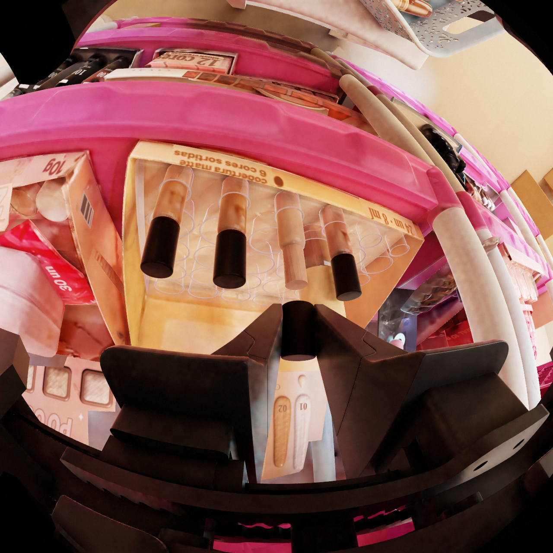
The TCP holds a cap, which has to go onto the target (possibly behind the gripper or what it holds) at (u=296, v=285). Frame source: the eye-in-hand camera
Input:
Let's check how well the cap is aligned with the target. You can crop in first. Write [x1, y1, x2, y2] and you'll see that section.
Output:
[230, 260, 360, 390]
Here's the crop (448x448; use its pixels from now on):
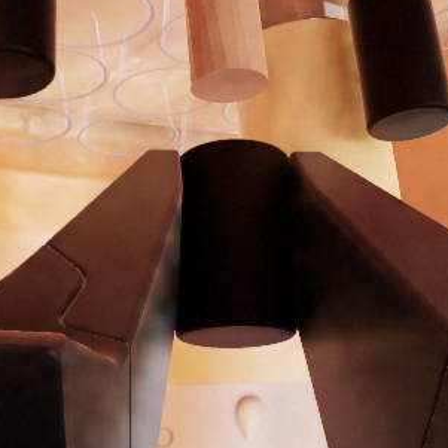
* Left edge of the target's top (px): [190, 90]
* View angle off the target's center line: 64 degrees
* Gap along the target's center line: 12.2 mm
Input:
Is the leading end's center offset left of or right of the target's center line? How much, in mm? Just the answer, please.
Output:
Left, 0.5 mm
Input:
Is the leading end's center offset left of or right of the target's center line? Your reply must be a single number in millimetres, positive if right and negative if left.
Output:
-0.5
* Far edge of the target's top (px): [231, 102]
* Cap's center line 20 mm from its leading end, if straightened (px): [247, 310]
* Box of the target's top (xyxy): [190, 68, 268, 103]
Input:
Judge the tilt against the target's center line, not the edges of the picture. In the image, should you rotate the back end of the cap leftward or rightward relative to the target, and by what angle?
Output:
Rightward, 4°
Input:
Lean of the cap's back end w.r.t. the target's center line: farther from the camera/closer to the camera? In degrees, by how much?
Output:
Closer, 3 degrees
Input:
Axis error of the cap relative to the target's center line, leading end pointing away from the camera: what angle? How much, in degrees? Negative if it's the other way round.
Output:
3
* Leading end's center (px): [233, 160]
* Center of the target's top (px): [229, 86]
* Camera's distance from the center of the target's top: 11.9 cm
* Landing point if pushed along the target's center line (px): [224, 77]
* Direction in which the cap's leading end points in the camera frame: [0.01, -0.86, 0.51]
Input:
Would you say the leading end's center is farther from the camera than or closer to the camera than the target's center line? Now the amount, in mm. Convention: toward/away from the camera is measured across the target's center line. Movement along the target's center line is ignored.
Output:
Closer, 3.0 mm
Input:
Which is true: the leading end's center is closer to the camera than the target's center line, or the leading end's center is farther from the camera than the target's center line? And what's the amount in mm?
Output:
Closer, 3.0 mm
